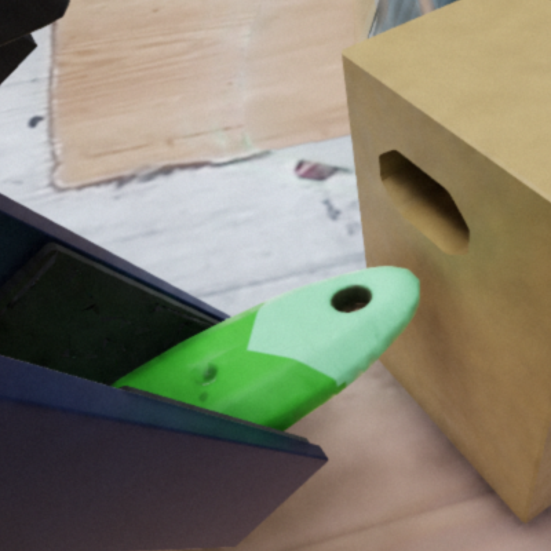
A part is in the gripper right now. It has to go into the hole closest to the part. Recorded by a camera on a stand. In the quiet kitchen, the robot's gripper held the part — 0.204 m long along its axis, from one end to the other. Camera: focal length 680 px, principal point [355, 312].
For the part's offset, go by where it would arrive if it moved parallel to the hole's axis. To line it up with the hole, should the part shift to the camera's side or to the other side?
the camera's side

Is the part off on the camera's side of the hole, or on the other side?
the other side

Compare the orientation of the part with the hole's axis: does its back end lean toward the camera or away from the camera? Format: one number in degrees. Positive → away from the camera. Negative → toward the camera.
0
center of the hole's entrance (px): [421, 202]
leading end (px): [414, 279]
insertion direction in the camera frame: [0.83, -0.47, 0.30]
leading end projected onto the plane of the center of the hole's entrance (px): [432, 269]
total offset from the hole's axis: 17.2 mm
